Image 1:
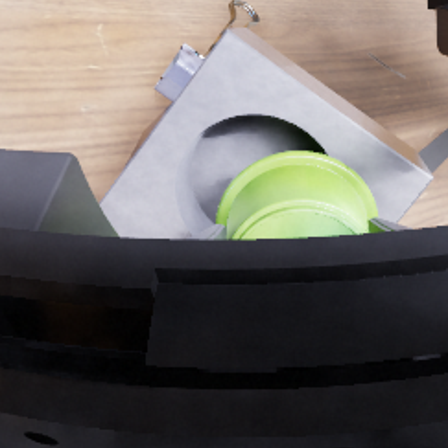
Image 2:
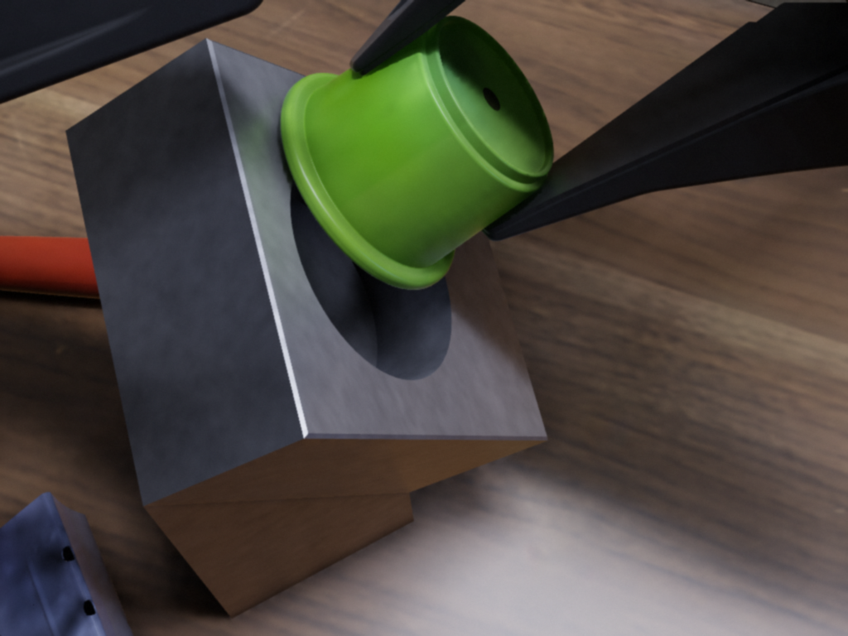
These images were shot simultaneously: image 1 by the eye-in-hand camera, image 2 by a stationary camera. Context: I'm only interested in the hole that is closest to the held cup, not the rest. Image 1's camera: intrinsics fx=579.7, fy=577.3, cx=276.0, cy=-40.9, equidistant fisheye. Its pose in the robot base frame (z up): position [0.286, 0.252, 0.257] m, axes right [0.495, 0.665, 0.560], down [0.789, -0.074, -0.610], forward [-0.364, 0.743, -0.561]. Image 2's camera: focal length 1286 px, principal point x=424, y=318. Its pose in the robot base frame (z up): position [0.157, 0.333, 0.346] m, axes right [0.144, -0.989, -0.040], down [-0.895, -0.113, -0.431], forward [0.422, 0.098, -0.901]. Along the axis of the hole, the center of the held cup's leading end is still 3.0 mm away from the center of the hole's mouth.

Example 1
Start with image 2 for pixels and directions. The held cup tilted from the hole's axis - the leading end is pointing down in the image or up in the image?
Down
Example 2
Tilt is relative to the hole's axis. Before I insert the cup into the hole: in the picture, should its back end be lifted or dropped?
Dropped
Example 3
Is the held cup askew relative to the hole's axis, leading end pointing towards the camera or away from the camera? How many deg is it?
Away, 1°
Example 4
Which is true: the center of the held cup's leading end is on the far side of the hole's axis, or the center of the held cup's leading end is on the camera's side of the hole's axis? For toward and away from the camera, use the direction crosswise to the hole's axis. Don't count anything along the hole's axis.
Far side
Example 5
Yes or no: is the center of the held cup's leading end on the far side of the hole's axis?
Yes
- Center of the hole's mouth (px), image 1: x=255, y=194
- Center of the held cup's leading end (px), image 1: x=297, y=226
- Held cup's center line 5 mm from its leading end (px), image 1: x=297, y=232
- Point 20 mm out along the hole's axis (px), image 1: x=246, y=213
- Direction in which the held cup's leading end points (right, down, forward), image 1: [0.00, 0.10, 1.00]
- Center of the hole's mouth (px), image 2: x=376, y=261
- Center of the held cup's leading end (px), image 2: x=367, y=183
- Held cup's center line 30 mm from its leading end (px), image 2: x=476, y=109
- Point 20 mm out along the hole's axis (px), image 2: x=453, y=222
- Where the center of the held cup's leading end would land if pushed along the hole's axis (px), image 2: x=356, y=189
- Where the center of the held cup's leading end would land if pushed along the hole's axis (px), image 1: x=297, y=223
